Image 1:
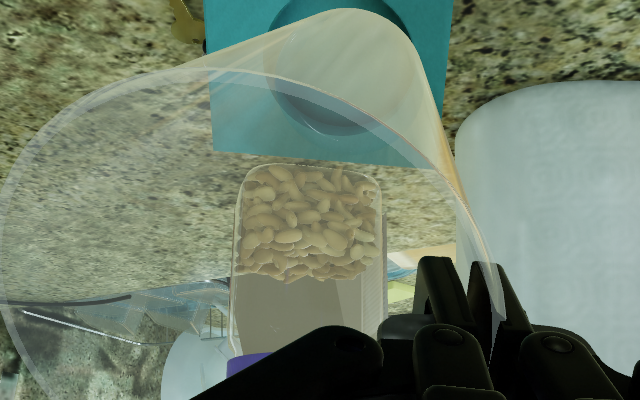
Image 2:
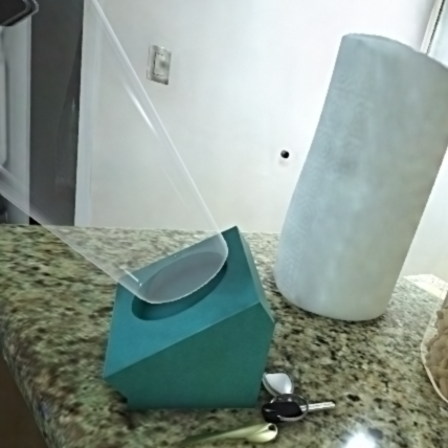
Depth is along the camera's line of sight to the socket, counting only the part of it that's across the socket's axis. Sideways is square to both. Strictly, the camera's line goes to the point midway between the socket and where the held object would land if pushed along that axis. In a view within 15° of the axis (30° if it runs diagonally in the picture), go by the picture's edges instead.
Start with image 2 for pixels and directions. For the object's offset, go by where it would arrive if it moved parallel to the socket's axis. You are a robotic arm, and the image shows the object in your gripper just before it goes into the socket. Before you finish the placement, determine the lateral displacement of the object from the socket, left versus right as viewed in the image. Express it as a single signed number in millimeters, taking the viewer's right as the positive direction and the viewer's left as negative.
+8 mm
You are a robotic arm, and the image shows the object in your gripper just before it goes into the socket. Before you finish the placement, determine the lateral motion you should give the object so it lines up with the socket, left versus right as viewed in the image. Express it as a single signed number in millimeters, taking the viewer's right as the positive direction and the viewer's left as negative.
-8 mm
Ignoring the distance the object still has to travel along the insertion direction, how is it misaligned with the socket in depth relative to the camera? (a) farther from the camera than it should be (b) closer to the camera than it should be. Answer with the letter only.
a
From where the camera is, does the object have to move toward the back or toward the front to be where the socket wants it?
front
